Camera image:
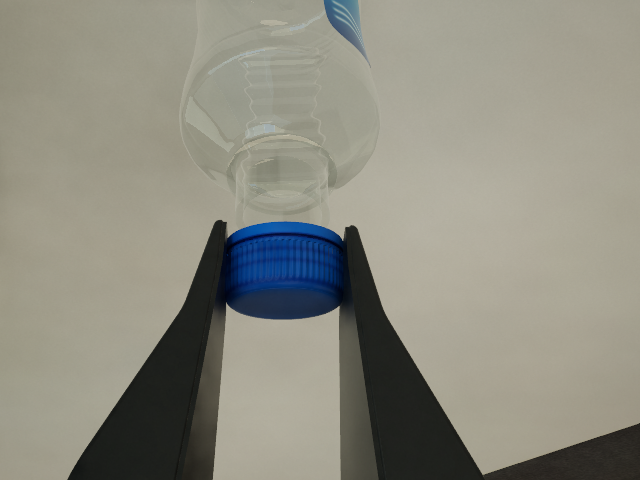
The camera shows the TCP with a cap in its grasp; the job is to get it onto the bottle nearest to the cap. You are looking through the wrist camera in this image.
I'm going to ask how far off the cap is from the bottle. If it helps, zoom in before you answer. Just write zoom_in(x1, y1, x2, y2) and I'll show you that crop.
zoom_in(220, 150, 390, 320)
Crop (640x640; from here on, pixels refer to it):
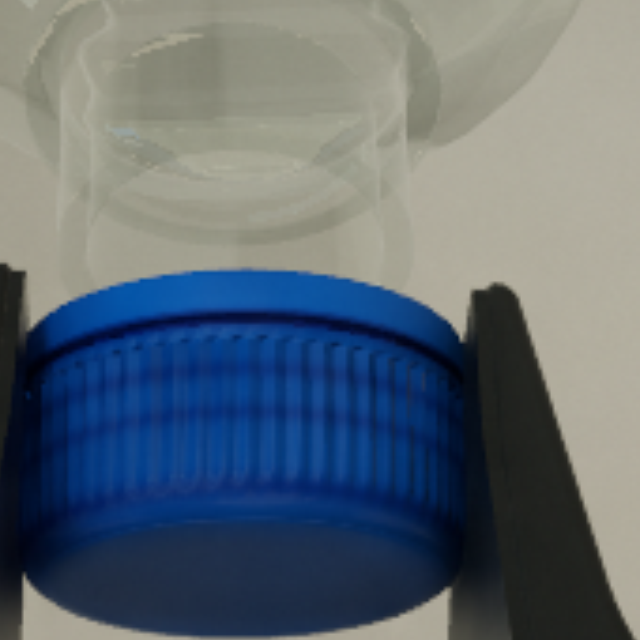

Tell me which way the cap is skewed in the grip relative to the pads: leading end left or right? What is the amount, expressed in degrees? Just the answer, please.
left, 1.9°

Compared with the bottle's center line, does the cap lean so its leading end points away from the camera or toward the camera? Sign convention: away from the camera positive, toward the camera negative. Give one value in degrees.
-17.4

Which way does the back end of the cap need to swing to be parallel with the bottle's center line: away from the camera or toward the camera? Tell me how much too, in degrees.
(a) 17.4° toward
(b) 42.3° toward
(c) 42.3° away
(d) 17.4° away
a

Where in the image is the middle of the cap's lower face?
(242, 360)

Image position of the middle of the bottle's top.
(235, 258)

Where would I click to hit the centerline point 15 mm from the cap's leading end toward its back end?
(244, 561)

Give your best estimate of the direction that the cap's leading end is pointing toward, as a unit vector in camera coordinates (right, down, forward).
[-0.03, -0.92, 0.39]

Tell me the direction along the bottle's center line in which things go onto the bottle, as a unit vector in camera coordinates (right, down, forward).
[-0.05, -0.76, 0.65]

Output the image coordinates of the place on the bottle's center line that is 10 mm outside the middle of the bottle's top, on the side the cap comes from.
(237, 361)

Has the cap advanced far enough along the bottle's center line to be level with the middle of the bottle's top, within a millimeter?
no

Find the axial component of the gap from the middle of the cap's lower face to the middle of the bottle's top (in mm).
9.9 mm

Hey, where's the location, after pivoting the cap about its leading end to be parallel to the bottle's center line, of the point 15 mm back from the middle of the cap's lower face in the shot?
(245, 531)

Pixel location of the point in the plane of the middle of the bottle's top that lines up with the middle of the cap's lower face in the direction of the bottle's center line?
(241, 258)

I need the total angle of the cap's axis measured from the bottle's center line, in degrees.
17.4°
